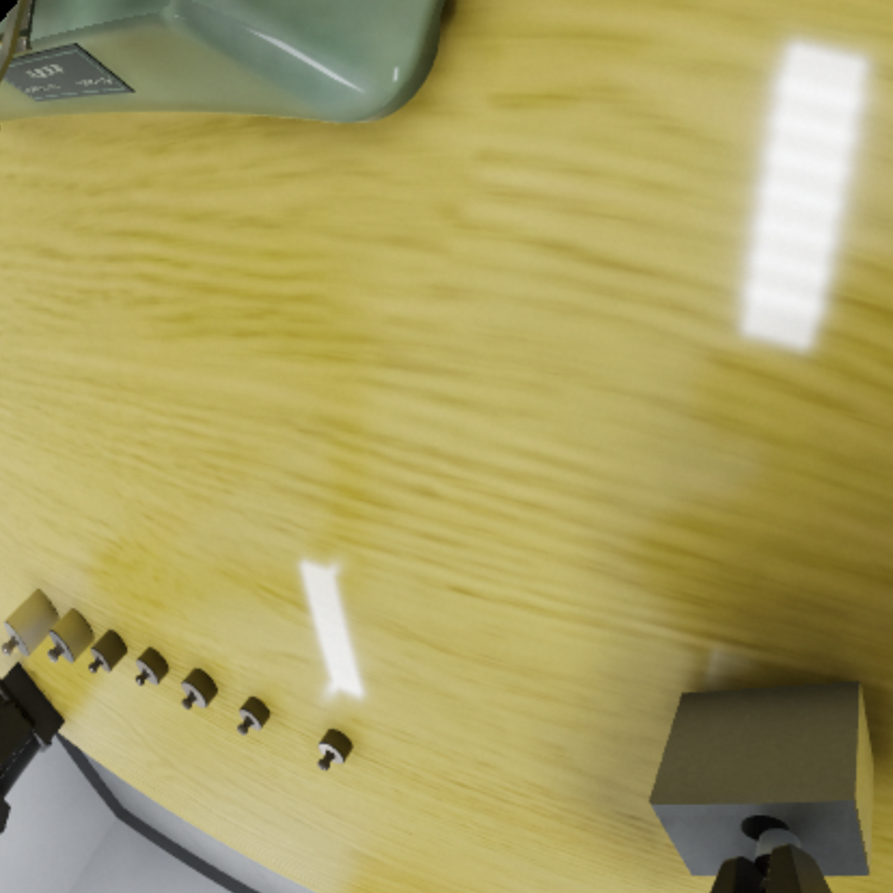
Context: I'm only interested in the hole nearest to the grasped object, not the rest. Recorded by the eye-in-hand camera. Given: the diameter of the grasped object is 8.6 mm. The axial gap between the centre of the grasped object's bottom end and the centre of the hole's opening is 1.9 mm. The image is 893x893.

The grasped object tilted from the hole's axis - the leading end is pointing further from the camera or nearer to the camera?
Further
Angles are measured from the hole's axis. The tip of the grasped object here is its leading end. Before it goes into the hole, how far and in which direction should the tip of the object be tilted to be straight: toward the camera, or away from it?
7.6° toward the camera
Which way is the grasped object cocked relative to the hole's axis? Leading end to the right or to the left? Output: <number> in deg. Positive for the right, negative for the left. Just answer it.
2.7
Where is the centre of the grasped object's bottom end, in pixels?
[780, 841]
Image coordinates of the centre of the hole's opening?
[765, 829]
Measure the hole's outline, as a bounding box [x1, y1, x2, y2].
[740, 815, 789, 842]
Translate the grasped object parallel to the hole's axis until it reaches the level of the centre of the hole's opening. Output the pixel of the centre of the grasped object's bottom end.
[781, 833]
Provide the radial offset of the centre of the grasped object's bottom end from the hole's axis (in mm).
3
